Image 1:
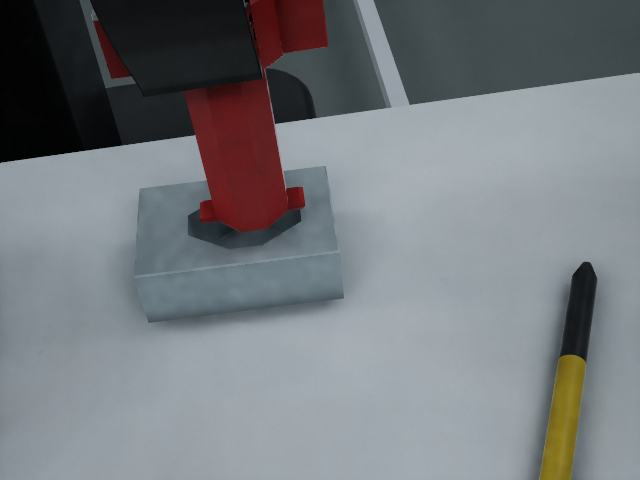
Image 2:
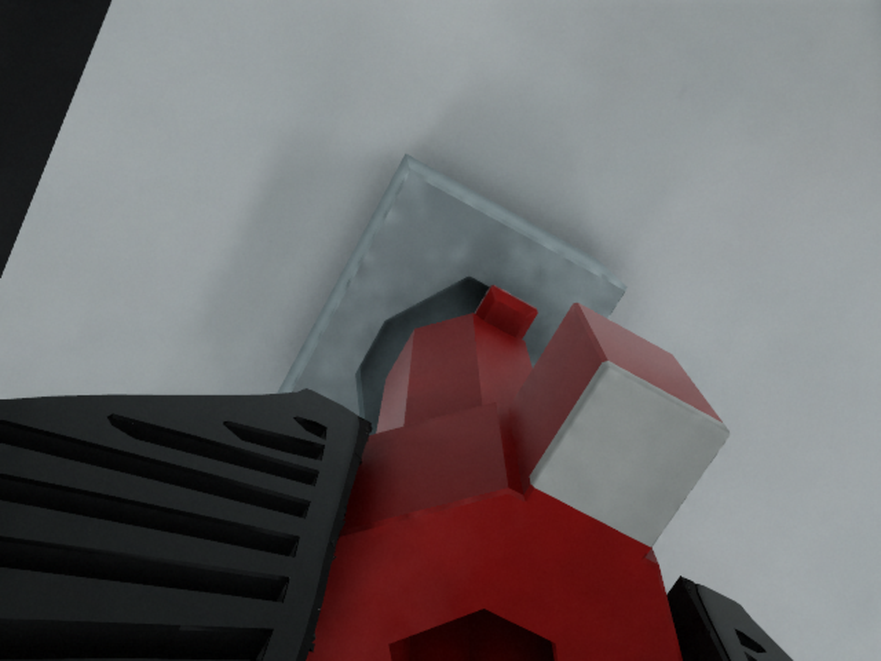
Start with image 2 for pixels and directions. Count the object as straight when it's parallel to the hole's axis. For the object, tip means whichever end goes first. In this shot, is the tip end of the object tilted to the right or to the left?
It's tilted to the right.
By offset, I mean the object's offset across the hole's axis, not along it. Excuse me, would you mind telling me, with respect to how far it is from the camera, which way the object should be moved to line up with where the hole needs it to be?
Farther from the camera
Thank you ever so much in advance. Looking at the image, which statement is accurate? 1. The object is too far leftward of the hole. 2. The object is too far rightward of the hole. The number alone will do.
2
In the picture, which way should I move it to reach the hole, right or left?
left
